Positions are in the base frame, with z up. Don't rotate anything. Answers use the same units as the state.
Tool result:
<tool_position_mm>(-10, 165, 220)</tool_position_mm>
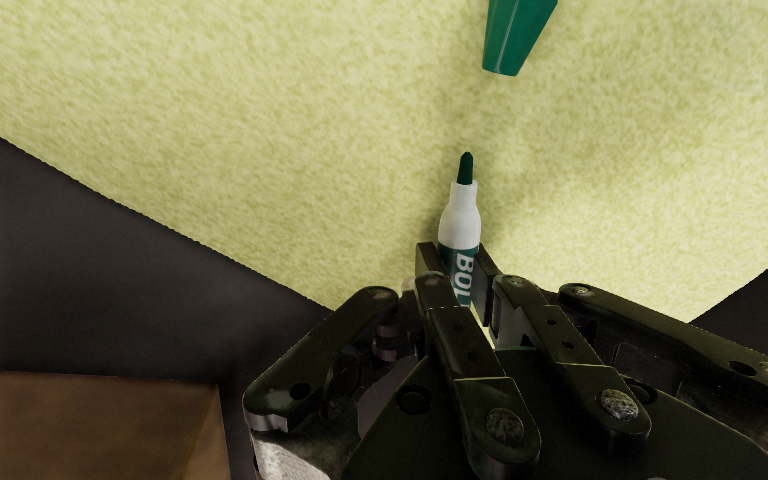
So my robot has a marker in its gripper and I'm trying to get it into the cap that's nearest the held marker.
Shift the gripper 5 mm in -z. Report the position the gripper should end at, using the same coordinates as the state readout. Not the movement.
(-10, 165, 215)
